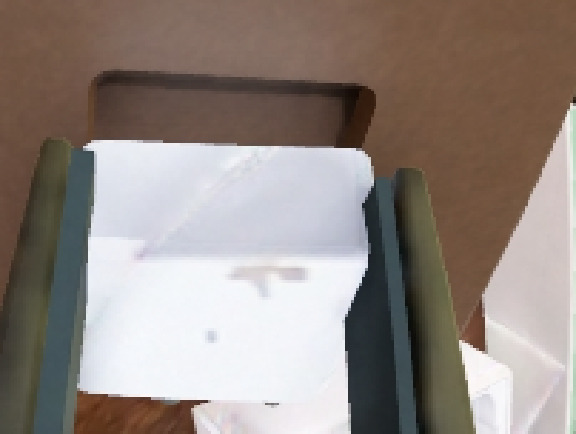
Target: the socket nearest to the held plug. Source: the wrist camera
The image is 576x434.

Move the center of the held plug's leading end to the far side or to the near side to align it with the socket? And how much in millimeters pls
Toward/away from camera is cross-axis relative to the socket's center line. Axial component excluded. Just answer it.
0.4 mm to the near side

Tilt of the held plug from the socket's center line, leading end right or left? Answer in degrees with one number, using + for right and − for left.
-0.5

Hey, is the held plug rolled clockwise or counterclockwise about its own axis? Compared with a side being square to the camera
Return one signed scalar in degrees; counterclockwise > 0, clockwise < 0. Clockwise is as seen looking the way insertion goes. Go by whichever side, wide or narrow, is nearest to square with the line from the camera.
-1.0

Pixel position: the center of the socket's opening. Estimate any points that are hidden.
(217, 177)

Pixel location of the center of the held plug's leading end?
(212, 228)

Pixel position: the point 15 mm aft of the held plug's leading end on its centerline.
(210, 302)

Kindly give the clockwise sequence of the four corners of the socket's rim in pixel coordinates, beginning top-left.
(73, 67), (378, 85), (332, 263), (86, 249)

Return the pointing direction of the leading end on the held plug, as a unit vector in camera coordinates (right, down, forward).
[0.06, -0.61, 0.79]

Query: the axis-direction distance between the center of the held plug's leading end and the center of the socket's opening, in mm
11.3

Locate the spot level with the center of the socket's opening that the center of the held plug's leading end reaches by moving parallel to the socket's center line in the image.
(214, 179)

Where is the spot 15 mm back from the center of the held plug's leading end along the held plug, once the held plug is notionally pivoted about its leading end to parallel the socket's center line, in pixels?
(209, 301)

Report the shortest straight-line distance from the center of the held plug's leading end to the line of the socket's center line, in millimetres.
0.7
